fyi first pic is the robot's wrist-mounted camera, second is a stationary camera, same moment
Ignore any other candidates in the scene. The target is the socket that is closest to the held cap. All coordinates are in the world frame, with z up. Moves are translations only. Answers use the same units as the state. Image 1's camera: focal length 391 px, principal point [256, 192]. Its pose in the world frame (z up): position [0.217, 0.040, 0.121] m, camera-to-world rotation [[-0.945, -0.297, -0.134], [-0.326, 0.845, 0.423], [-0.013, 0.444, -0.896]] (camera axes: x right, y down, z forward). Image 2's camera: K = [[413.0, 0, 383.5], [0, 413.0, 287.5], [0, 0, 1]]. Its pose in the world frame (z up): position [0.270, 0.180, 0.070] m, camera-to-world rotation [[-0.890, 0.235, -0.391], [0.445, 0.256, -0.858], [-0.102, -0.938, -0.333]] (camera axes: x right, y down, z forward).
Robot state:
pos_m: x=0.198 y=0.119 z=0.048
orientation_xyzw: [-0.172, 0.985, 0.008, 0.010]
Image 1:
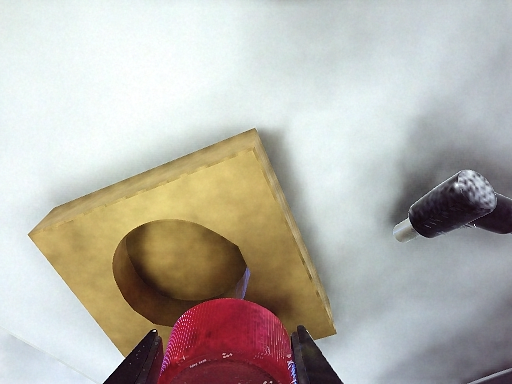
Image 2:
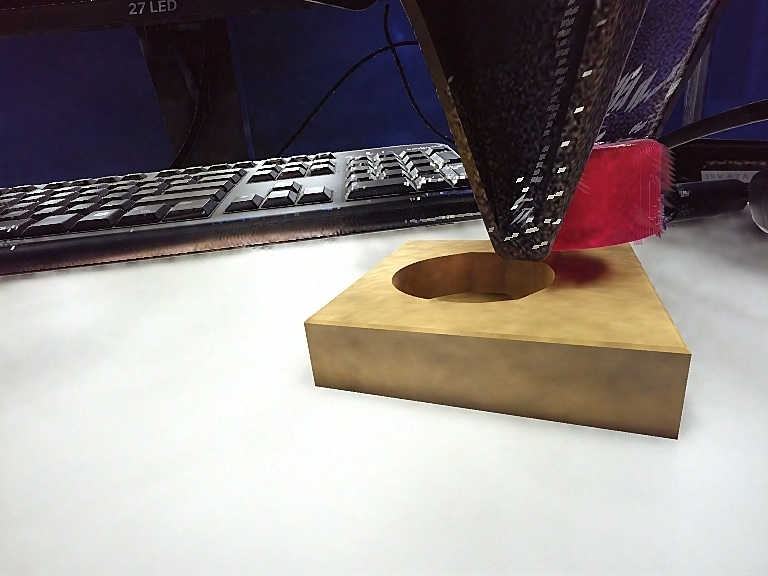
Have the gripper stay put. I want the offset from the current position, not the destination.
x=0.000 y=0.000 z=0.000
